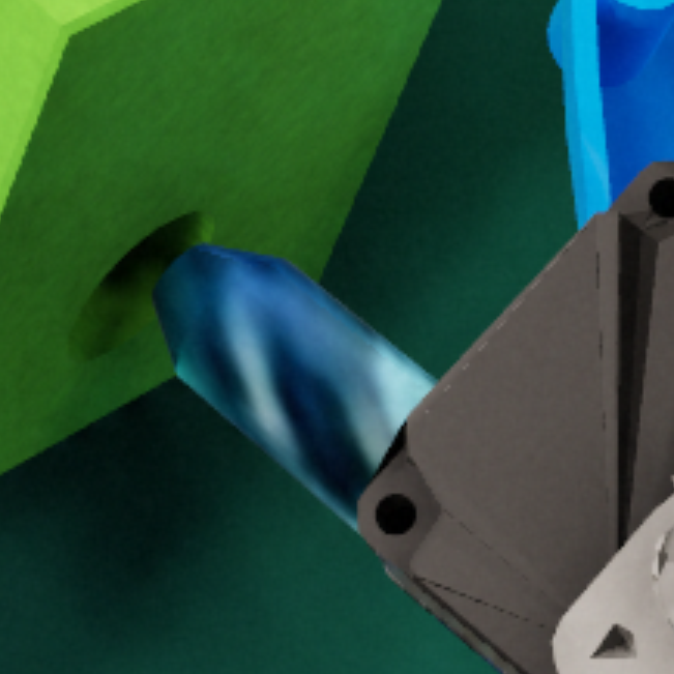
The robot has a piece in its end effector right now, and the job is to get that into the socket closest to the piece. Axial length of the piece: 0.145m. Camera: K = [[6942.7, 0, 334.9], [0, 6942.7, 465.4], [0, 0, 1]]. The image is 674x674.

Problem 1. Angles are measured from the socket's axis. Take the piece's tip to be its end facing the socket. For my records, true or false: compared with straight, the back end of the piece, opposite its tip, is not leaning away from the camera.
True
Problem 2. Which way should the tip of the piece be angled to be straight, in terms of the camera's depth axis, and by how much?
Toward the camera, 6°
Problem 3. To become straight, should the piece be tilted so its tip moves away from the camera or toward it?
It should be tilted so its tip moves toward the camera.
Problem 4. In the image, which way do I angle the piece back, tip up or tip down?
Tip up
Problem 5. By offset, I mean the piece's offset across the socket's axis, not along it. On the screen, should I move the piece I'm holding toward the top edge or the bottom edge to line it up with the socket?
bottom
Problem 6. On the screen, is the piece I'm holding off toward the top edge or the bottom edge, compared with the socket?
top
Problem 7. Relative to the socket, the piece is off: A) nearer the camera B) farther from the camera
A
